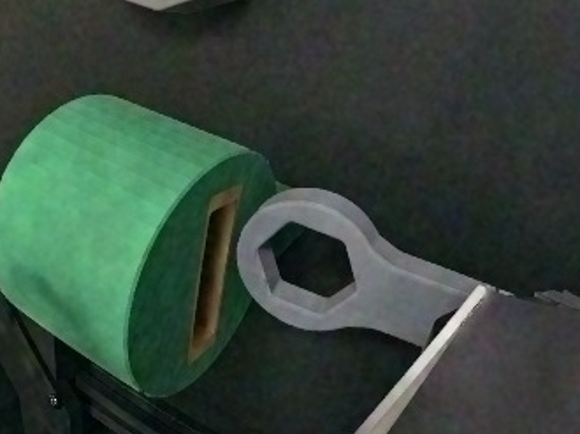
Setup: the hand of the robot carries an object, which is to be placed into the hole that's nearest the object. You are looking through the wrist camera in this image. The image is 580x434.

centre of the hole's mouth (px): (212, 278)
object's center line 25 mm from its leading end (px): (332, 272)
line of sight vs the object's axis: 76°
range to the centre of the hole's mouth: 14.2 cm
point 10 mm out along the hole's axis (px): (245, 295)
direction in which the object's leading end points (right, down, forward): [-0.94, -0.35, -0.04]
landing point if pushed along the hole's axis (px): (237, 234)

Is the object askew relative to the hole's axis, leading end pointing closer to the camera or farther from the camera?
closer

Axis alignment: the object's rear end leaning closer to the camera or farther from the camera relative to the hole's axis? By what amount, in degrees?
9° farther

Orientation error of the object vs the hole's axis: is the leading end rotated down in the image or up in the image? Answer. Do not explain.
down

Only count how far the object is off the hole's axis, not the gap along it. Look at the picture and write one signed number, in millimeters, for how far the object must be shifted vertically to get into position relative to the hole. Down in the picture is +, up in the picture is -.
+13 mm

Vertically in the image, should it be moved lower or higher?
Lower

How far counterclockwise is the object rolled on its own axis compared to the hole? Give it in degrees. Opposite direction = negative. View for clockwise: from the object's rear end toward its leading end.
+7

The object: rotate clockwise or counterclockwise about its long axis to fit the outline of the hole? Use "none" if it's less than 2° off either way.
clockwise
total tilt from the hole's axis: 10°
